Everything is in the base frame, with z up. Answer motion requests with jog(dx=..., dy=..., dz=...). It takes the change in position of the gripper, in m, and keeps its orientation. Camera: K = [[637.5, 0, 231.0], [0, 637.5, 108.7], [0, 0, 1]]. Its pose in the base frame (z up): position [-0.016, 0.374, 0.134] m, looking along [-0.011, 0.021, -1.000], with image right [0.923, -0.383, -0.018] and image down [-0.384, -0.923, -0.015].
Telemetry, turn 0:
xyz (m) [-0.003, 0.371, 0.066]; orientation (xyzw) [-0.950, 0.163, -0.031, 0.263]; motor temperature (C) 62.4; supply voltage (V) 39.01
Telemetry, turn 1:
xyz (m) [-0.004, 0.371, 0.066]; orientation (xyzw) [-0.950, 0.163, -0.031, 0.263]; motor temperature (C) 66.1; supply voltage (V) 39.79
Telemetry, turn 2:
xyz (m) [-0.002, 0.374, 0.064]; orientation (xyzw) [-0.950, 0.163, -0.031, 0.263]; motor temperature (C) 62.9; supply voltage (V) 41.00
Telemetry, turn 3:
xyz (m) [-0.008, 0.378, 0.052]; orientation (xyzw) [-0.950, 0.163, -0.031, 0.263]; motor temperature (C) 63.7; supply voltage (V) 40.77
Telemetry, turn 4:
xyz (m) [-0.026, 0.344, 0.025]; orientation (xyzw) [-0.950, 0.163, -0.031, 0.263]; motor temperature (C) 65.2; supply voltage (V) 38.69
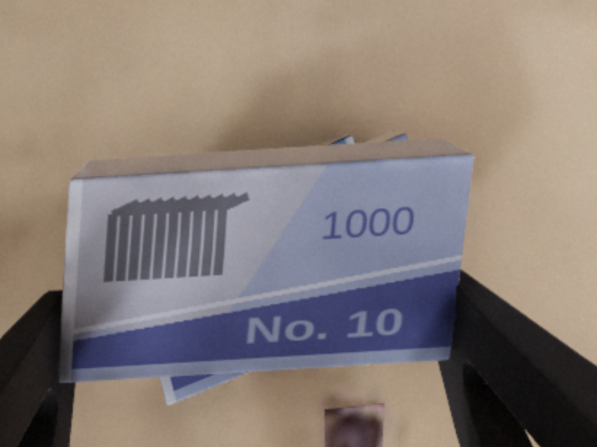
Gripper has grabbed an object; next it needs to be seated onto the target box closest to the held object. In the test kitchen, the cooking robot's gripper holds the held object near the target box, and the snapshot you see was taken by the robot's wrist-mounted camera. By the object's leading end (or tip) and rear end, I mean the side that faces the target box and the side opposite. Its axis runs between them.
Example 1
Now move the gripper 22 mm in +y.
jog(dx=0.000, dy=0.022, dz=0.000)
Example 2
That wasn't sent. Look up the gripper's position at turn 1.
[-0.004, 0.371, 0.066]
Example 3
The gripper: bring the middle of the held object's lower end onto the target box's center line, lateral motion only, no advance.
jog(dx=0.002, dy=-0.011, dz=0.000)
